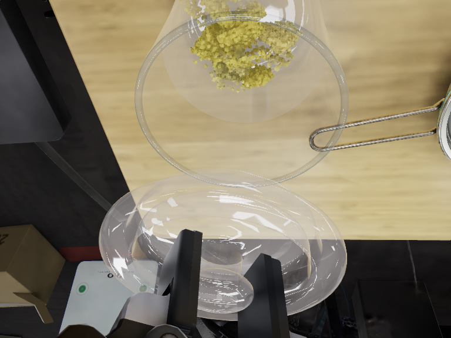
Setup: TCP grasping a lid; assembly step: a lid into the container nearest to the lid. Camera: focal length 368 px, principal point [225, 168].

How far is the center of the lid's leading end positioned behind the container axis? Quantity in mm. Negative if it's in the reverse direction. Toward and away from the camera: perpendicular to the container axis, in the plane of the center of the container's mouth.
28.1
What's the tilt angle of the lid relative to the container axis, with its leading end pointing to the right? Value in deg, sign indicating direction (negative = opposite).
1
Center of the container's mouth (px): [239, 118]
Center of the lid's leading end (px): [224, 230]
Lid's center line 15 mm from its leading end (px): [220, 263]
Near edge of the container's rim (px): [248, 20]
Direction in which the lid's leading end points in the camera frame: [0.09, -0.71, 0.70]
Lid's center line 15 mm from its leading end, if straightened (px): [221, 263]
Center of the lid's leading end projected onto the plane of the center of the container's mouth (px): [230, 166]
